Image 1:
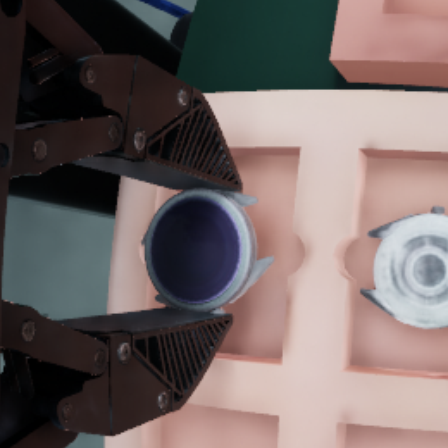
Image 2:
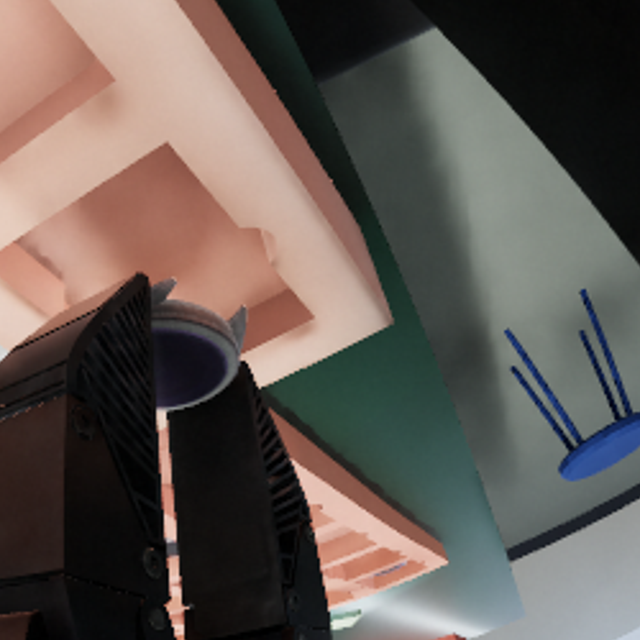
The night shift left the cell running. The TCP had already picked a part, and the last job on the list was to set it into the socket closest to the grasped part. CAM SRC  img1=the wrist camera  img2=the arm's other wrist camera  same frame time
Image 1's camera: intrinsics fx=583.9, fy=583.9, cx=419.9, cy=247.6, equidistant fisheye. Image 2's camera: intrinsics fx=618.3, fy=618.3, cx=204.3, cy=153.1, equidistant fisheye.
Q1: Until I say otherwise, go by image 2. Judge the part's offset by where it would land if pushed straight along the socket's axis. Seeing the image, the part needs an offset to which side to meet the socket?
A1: The right
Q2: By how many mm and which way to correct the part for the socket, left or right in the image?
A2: 2.6 mm right
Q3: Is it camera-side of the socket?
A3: No.
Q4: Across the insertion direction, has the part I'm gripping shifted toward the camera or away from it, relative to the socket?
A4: It has shifted away from the camera.
